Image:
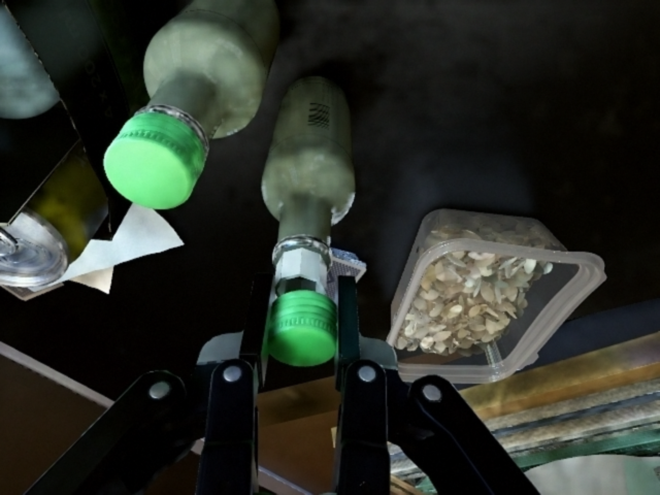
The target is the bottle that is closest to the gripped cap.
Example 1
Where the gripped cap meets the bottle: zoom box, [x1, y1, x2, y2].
[240, 250, 360, 370]
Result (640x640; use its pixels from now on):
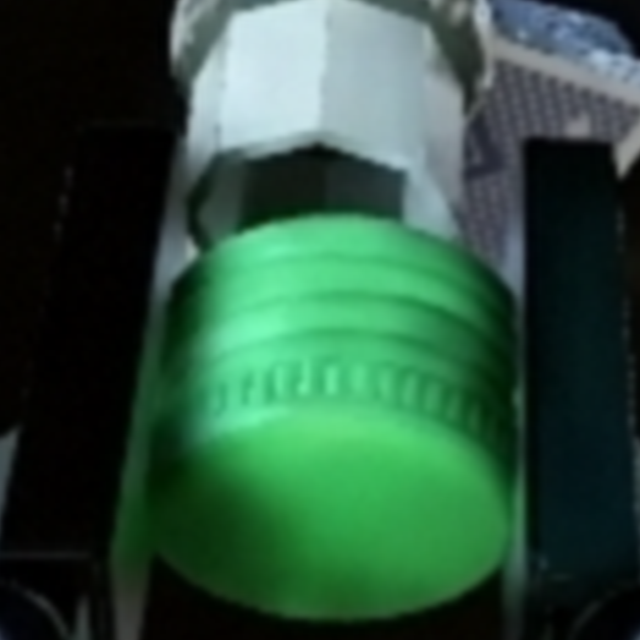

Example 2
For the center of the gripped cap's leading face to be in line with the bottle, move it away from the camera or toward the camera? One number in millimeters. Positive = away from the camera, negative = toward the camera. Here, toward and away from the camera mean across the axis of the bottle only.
0

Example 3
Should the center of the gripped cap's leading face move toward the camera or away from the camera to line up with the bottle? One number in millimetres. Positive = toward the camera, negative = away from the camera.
0

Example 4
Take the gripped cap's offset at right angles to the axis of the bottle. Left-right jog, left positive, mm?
2 mm

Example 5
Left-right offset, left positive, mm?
-2 mm

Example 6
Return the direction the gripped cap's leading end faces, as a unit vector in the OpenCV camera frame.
[-0.01, -0.69, 0.72]

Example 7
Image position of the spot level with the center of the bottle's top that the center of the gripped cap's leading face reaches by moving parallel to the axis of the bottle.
(350, 226)

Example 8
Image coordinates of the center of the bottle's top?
(317, 223)

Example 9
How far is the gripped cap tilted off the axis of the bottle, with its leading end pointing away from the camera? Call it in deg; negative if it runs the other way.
0

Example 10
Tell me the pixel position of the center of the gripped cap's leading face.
(343, 318)

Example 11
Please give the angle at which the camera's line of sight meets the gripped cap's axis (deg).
53

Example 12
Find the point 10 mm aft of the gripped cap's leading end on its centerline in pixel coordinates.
(337, 437)

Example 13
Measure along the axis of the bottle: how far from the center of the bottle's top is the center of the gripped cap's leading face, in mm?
8 mm
